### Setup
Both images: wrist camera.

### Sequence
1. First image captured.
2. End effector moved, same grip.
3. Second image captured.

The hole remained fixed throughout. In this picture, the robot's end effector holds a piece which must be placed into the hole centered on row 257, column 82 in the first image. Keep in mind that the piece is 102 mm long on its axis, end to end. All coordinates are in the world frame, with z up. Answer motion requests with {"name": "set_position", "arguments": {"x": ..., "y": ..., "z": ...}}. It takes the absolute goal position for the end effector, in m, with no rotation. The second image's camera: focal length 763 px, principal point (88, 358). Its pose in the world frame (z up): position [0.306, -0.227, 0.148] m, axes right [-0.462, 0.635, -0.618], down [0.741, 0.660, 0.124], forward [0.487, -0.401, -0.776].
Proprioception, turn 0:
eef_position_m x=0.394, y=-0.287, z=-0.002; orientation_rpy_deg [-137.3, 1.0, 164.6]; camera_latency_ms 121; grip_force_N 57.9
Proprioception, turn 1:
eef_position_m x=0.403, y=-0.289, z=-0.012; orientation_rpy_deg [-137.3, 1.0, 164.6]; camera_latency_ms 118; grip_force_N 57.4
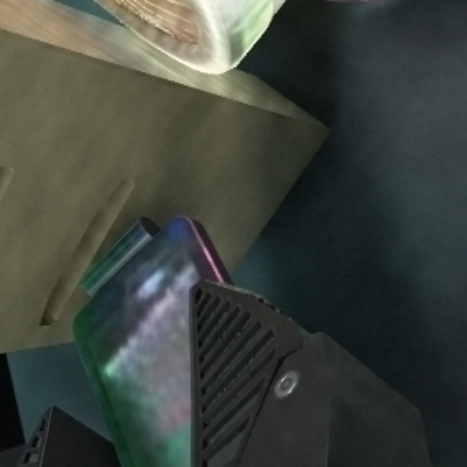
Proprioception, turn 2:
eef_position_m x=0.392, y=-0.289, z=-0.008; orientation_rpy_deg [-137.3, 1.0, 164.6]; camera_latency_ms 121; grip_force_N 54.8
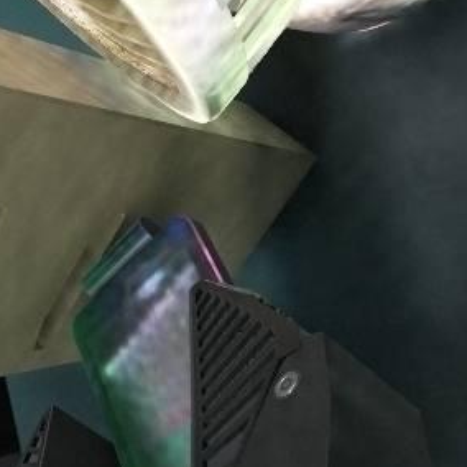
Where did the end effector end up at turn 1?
x=0.403, y=-0.289, z=-0.012
